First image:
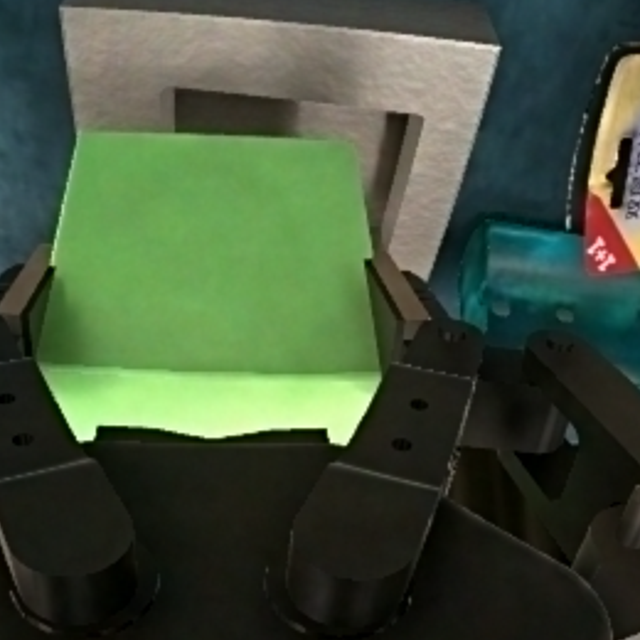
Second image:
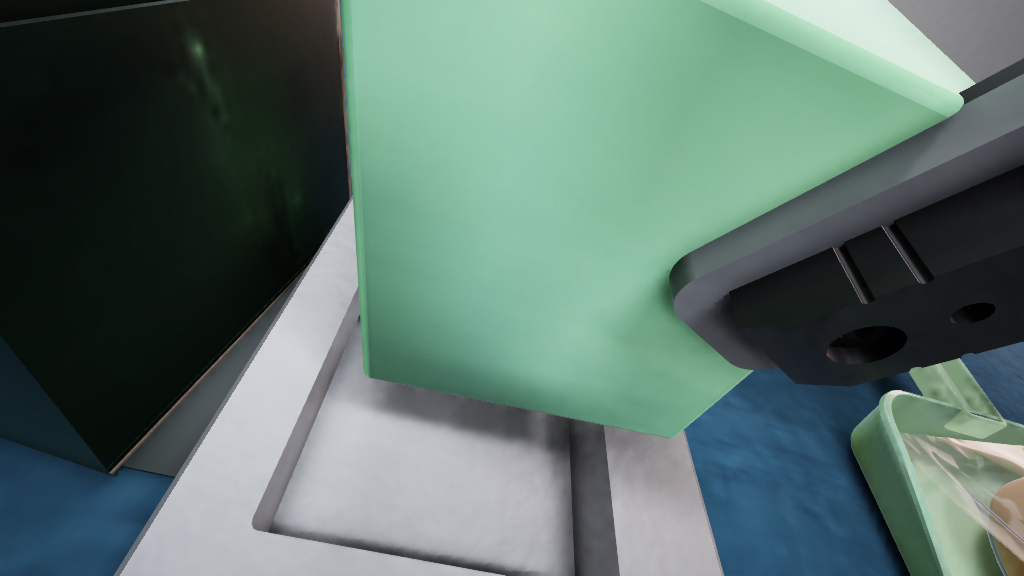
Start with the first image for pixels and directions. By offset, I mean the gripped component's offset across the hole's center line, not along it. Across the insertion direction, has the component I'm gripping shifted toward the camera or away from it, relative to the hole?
It has shifted toward the camera.
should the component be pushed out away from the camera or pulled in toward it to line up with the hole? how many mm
pushed out away from the camera, 5.6 mm
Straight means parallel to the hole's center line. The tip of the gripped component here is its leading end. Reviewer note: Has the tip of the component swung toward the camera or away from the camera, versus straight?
The tip has swung 5.3° toward the camera.
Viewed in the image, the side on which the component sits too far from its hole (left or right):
Left
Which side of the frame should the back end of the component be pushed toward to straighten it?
Left
